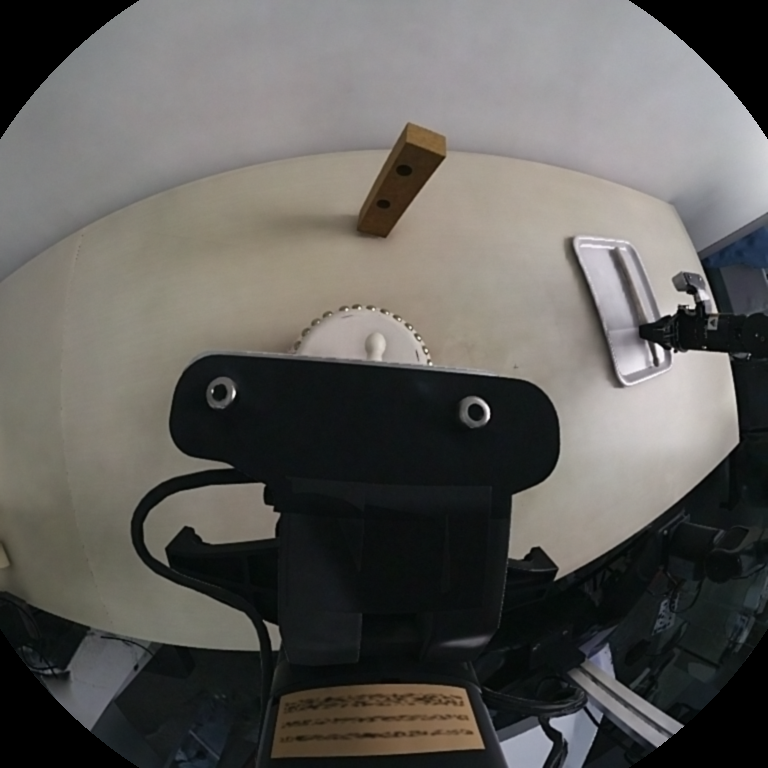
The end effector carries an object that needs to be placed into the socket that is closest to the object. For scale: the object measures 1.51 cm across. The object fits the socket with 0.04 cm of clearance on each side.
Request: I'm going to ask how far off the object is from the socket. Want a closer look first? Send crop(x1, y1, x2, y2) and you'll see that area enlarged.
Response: crop(250, 20, 580, 350)
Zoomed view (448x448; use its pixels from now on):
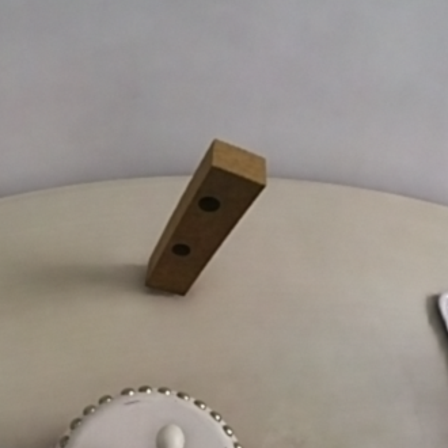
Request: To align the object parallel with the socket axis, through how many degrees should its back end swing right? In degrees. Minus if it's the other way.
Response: -1.1
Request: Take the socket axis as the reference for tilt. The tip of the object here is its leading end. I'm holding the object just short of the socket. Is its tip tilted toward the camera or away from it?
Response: Away from the camera.
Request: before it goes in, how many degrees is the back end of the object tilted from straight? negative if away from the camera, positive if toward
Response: +11.9°
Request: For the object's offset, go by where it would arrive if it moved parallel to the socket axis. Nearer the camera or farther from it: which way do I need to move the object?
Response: Farther from it.
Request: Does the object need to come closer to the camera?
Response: No.
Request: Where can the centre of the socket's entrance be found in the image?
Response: (209, 204)
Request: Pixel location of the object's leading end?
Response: (170, 425)
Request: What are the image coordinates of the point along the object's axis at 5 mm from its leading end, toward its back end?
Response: (170, 433)
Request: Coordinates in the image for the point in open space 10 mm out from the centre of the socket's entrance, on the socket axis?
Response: (208, 213)
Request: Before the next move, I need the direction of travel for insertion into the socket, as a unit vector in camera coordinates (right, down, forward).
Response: [0.09, -0.98, 0.15]
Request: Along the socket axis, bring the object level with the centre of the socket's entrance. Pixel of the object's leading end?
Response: (195, 197)
